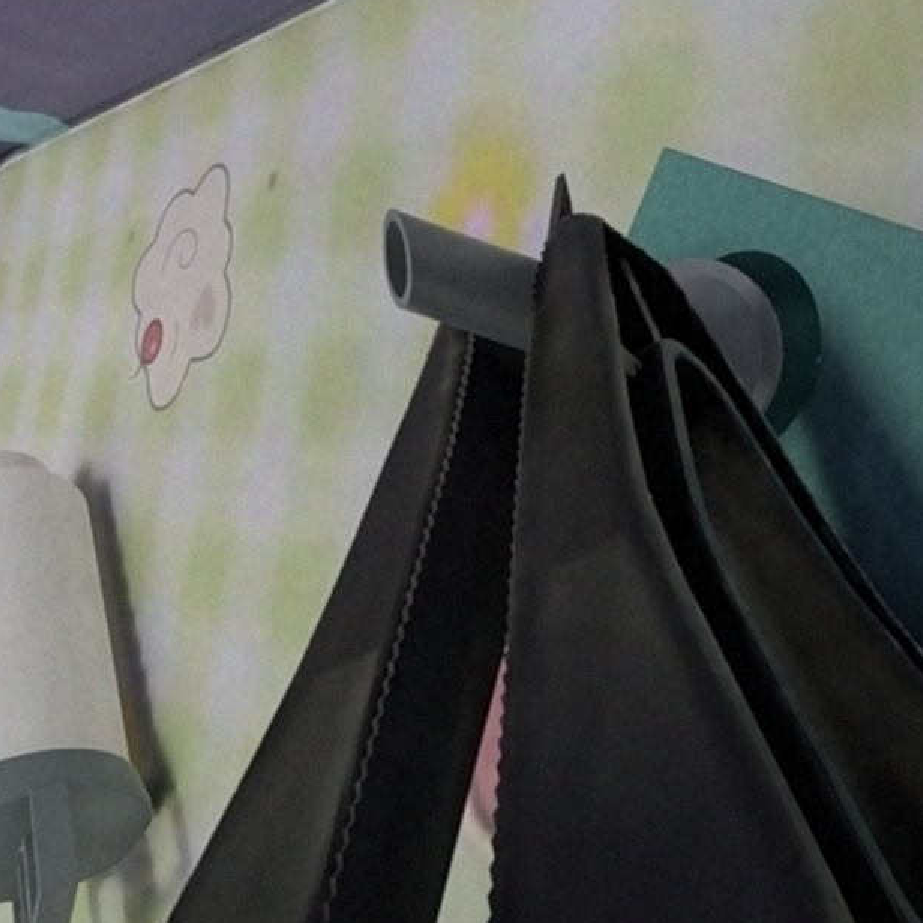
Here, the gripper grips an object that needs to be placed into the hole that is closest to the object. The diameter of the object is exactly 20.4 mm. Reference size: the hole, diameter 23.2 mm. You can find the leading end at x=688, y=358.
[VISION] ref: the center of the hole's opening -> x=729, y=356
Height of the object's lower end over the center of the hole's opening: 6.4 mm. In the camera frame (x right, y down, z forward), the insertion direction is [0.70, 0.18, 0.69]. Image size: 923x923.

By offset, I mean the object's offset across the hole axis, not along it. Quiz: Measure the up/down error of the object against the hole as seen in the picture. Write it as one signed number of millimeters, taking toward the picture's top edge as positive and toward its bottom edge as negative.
-1.6 mm
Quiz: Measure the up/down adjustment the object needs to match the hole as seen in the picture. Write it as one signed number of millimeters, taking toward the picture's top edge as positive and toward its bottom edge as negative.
+1.6 mm
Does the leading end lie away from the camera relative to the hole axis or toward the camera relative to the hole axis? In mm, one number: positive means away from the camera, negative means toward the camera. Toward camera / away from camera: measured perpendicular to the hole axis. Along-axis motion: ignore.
-0.5
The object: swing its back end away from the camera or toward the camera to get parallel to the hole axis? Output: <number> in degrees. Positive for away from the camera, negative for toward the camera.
+17
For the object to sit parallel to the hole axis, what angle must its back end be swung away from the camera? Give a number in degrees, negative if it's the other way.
+17
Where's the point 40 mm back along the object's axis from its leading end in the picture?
x=447, y=277
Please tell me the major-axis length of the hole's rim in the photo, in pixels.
219 px
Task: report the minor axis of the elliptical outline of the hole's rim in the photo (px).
163 px
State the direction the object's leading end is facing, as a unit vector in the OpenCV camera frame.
[0.49, 0.10, 0.87]
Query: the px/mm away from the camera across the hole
7.0
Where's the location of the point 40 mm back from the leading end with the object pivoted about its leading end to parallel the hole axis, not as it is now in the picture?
x=350, y=249
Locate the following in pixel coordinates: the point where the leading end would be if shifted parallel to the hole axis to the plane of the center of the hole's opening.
x=728, y=371
